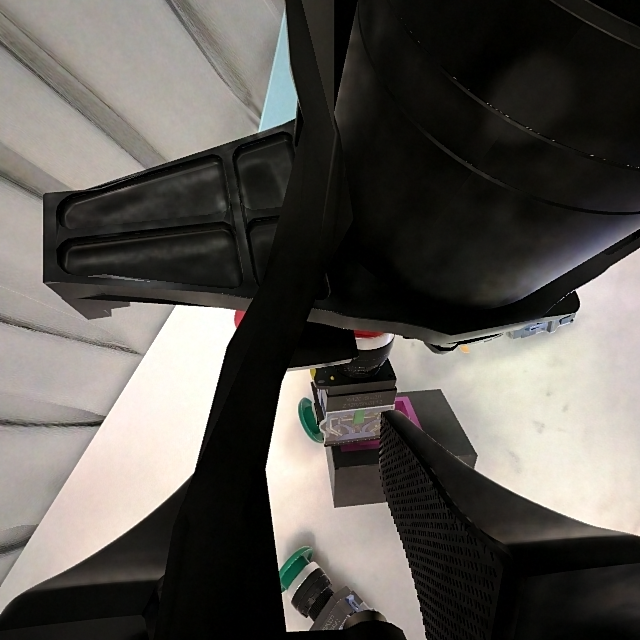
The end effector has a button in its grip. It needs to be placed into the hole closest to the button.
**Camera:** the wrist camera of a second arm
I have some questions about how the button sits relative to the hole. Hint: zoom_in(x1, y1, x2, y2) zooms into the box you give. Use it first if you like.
zoom_in(190, 300, 460, 570)
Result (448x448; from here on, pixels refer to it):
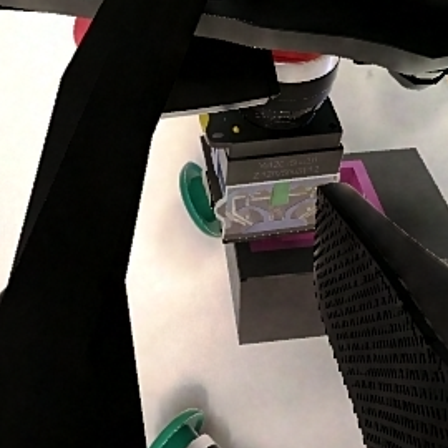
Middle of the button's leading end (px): (264, 198)
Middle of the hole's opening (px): (310, 202)
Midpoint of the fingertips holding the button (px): (277, 32)
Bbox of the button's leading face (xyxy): [204, 158, 329, 244]
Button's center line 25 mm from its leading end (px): (271, 141)
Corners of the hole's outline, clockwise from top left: (247, 175), (352, 166), (380, 231), (261, 242)
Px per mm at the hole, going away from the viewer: 2.2
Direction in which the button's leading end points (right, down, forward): [-0.04, 0.81, 0.59]
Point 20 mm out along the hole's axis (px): (314, 157)

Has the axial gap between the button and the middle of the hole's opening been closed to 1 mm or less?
No
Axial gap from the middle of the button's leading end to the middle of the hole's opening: 15 mm
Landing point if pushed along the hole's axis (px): (263, 231)
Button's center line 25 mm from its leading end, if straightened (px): (266, 136)

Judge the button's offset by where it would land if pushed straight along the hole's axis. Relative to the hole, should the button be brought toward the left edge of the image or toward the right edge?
It should be brought toward the right edge.

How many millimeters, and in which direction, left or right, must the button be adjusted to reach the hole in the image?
15 mm, right

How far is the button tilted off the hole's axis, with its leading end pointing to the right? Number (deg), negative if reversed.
-4

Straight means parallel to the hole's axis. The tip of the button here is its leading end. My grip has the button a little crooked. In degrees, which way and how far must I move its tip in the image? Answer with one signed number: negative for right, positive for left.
-4°

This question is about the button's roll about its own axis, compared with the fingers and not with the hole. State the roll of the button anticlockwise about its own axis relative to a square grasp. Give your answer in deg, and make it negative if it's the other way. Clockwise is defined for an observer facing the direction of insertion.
-5

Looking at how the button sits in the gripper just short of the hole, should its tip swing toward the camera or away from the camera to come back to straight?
Its tip should swing 4° toward the camera.

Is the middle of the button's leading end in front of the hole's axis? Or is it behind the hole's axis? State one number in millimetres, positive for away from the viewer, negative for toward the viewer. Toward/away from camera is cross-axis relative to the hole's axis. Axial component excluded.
-15

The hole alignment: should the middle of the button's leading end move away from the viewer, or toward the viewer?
Away

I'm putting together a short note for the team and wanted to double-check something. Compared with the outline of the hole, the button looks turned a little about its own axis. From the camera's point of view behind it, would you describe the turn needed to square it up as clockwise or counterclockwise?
Clockwise

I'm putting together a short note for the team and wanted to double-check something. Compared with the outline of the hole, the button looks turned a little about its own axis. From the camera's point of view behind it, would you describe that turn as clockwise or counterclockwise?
Counterclockwise
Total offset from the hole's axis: 21 mm
